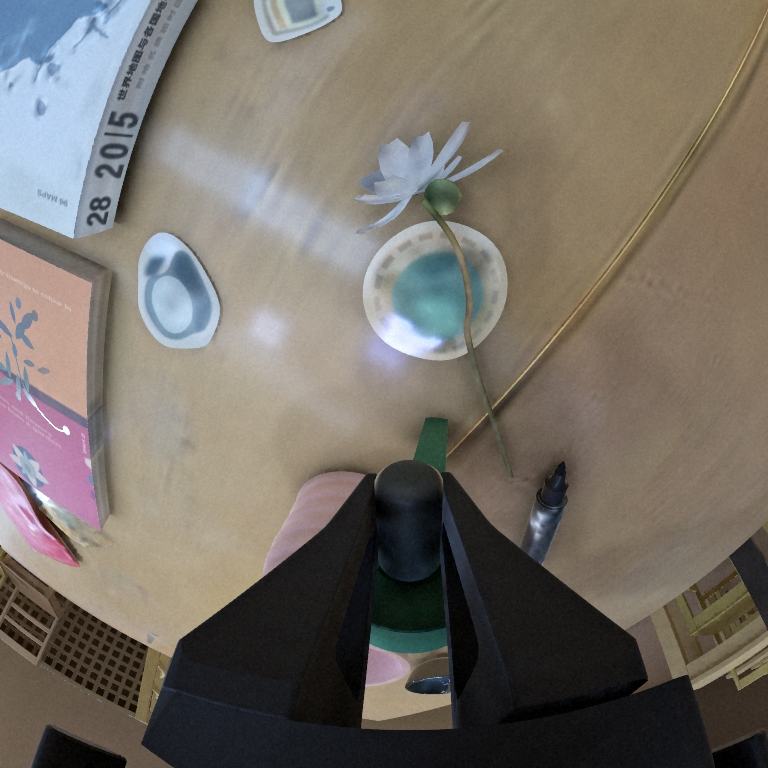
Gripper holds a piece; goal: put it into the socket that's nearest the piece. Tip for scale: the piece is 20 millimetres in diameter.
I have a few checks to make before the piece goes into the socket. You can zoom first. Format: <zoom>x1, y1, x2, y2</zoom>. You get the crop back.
<zoom>310, 400, 530, 620</zoom>
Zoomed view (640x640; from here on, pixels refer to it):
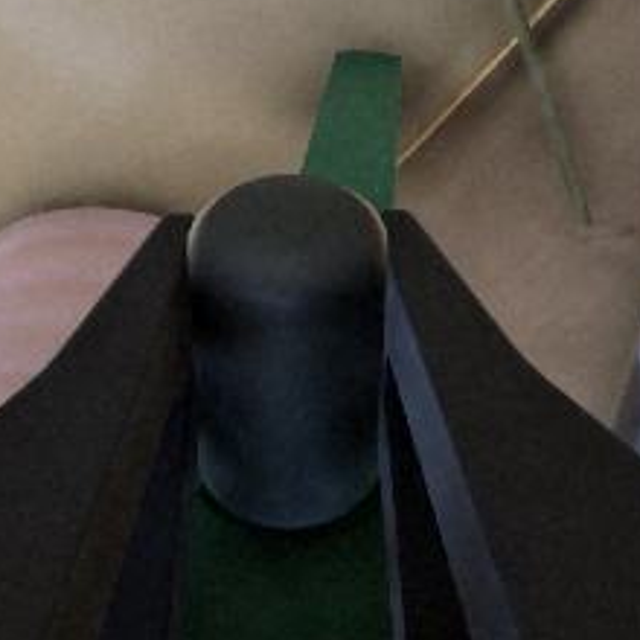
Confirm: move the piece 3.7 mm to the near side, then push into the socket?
Not yet. That move goes the wrong way. Shift the piece 3.7 mm to the far side. Then guide it straight in.
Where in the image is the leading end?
x=290, y=456
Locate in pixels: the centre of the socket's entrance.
x=295, y=451
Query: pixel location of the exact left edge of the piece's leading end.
x=198, y=455
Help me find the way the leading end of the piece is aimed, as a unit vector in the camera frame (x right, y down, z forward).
[0.05, 0.88, 0.46]
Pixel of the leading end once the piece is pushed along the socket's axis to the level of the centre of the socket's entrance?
x=289, y=477
